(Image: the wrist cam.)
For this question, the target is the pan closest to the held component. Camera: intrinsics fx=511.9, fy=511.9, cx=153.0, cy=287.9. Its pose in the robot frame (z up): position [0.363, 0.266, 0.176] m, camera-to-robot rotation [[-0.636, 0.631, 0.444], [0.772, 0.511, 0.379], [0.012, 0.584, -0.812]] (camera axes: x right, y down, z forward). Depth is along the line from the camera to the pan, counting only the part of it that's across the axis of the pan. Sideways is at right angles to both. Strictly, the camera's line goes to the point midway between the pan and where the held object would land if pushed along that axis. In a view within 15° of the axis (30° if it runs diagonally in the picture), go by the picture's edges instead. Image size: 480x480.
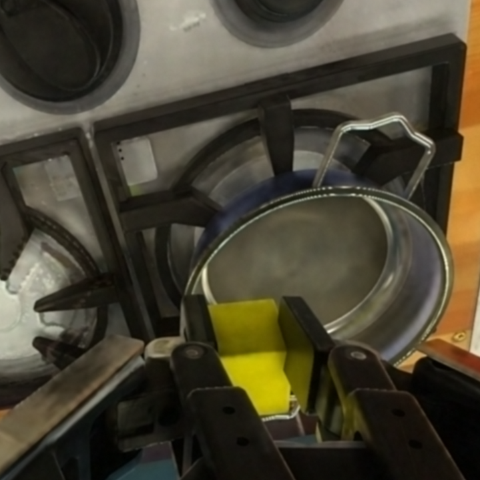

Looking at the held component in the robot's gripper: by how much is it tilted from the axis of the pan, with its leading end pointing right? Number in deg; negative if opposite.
-0.8

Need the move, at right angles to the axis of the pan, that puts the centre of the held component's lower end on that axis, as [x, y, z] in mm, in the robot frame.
[-25.1, 18.7, 0.0]

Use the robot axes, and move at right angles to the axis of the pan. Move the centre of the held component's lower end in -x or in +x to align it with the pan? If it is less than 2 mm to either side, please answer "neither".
-x

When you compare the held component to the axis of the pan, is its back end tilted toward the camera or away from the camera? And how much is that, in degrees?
toward, 1.2°

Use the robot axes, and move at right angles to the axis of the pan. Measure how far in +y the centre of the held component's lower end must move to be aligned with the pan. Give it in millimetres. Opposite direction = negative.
18.7

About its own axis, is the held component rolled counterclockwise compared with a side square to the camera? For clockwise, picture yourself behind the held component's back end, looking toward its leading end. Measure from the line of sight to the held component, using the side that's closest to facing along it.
no

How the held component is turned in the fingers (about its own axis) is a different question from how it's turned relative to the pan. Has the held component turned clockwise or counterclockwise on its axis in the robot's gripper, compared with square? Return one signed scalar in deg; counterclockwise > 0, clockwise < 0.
7.6

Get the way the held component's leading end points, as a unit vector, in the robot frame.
[0.02, 0.01, -1.00]

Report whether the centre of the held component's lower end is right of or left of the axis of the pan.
left

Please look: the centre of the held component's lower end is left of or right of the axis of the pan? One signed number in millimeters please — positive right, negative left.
-31.1

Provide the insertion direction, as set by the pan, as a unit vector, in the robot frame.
[0.00, 0.00, -1.00]

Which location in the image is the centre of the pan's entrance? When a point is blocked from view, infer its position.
(315, 309)

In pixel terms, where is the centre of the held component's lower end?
(233, 332)

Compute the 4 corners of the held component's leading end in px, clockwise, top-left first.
(192, 305), (273, 297), (272, 358), (197, 365)

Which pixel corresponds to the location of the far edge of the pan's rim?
(335, 389)

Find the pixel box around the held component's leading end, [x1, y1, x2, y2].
[192, 297, 273, 365]

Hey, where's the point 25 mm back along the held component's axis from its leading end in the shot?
(244, 380)

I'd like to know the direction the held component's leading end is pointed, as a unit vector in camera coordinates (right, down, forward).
[-0.02, -0.56, 0.83]

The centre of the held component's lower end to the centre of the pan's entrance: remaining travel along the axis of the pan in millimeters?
4.3 mm
